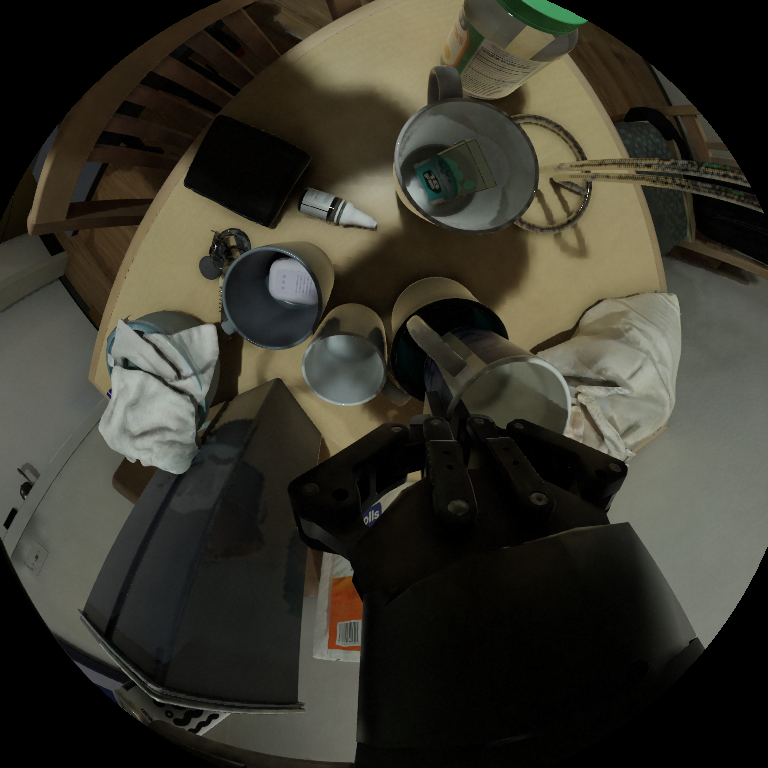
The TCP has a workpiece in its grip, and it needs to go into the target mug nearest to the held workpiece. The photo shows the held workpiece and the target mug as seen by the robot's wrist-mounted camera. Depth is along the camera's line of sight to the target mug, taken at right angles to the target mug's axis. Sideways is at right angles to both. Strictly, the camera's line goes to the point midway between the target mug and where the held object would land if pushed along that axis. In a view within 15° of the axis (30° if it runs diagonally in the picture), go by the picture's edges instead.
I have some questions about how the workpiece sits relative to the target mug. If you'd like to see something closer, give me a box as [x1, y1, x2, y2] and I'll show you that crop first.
[340, 230, 610, 500]
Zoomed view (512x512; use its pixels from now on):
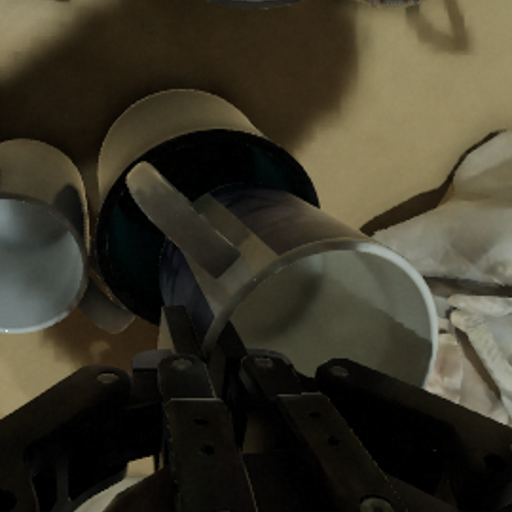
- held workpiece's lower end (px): (243, 267)
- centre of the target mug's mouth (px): (213, 243)
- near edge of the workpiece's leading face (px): (207, 191)
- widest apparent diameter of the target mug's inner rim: 210 px
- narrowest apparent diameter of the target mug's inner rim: 181 px
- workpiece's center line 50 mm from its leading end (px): (280, 312)
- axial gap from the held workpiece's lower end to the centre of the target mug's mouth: 10.6 mm
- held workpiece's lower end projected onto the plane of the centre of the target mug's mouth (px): (237, 254)
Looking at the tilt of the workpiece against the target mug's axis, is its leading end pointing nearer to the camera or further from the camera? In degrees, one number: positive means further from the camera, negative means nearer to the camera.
12
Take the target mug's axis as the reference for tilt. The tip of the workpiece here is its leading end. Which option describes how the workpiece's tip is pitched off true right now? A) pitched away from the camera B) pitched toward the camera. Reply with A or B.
A
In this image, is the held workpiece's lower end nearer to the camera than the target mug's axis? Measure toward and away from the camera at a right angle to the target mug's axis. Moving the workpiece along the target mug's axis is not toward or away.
no
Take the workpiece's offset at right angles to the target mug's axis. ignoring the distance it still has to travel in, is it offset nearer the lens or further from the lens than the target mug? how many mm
further from the lens, 10.7 mm
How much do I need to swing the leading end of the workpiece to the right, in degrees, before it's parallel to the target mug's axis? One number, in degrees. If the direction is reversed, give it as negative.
6
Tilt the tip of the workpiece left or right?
Right
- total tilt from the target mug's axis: 14°
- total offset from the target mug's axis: 13.4 mm
